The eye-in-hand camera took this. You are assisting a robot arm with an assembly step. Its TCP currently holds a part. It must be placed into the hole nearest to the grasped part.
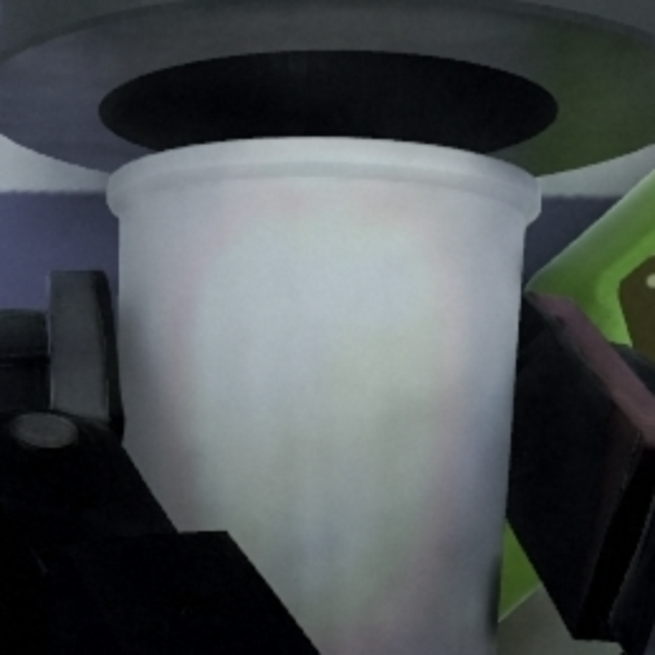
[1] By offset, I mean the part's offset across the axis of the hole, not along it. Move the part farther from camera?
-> No
